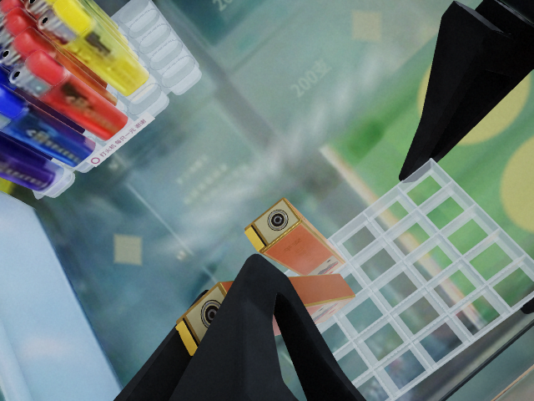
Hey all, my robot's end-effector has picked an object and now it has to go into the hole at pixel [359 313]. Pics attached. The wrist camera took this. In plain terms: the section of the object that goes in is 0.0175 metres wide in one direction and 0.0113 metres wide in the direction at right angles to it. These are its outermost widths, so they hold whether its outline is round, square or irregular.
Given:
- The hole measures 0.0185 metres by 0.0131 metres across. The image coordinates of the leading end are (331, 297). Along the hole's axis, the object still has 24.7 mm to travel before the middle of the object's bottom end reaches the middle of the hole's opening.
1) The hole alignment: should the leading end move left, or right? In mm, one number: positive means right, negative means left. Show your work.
Leading end at (331, 297), hole at (359, 313)
Gap along the axis ≈ 24.7 mm
Pushed straight in, it lands at (344, 304)
Its miss has a component of 15.0 px left
Scale that way ≈ 2.3 px/mm
Offset = 15.0 / 2.3 = 6.5 mm
Final answer: 6.5
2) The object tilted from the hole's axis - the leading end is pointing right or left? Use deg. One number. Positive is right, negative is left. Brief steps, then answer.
Leading end at (331, 297)
50 mm back along its center line: (268, 309)
If it were straight, that would be at (295, 277)
The difference has a component of 28.5 px left
At about 3.17 px/mm, that's 28.5 / 3.17 = 9.0 mm
Its tail end leans asin(9.0 / 50) = 10° that way, so its leading end points right
Final answer: 10
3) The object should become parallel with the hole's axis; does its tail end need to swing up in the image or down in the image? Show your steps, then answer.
Leading end at (331, 297)
50 mm back along its center line: (268, 309)
If it were straight, that would be at (295, 277)
The difference has a component of 29.5 px down in the image
At about 3.37 px/mm, that's 29.5 / 3.37 = 8.8 mm
Its tail end leans asin(8.8 / 50) = 10° that way, so its leading end points up in the image
Final answer: up
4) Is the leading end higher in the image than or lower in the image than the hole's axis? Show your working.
Leading end at (331, 297), hole at (359, 313)
Gap along the axis ≈ 24.7 mm
Pushed straight in, it lands at (344, 304)
Its miss has a component of 9.6 px up in the image
Scale that way ≈ 2.35 px/mm
Offset = 9.6 / 2.35 = 4.1 mm
Final answer: higher
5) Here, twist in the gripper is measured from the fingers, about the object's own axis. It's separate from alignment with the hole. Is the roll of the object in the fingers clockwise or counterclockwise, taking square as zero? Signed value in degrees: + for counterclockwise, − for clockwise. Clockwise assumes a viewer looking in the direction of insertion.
6
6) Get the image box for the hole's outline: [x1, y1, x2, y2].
[333, 287, 386, 339]
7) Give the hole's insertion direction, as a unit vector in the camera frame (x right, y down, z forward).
[0.34, 0.30, 0.89]
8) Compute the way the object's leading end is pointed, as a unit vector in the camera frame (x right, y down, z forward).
[0.50, 0.11, 0.86]
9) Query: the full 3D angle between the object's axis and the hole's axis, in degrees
15°
